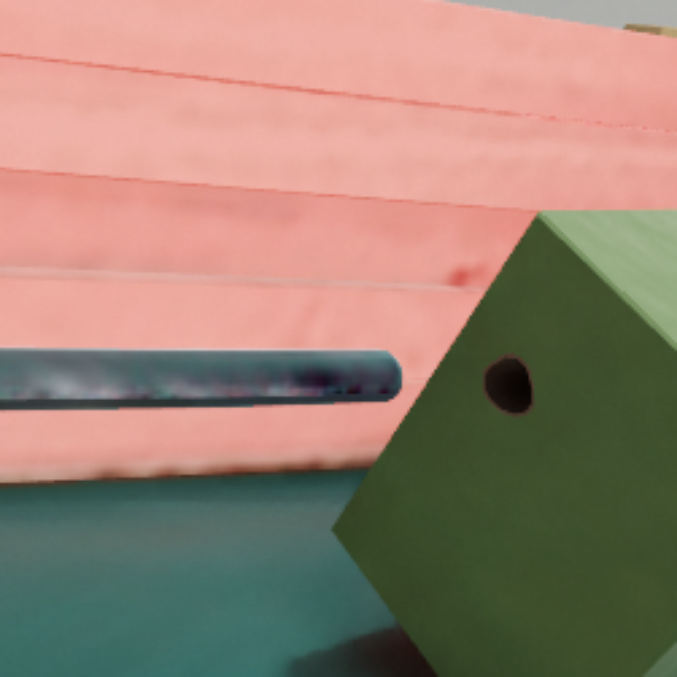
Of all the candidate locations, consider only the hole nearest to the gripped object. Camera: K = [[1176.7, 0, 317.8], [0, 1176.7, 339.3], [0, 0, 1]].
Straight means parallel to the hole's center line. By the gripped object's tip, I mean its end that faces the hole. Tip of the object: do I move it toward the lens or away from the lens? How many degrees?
Away from the lens, 10°
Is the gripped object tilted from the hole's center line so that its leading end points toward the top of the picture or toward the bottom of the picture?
Down
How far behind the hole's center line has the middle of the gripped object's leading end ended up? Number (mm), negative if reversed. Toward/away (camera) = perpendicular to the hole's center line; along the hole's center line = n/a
-7.7
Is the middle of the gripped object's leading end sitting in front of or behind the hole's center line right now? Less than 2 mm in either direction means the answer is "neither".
In front
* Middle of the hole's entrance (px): (508,387)
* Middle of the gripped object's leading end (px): (393,376)
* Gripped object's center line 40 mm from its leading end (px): (11,377)
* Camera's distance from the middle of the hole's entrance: 14.8 cm
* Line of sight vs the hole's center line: 38°
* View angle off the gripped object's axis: 54°
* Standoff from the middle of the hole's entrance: 28.0 mm
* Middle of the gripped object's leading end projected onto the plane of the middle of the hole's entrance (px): (553,351)
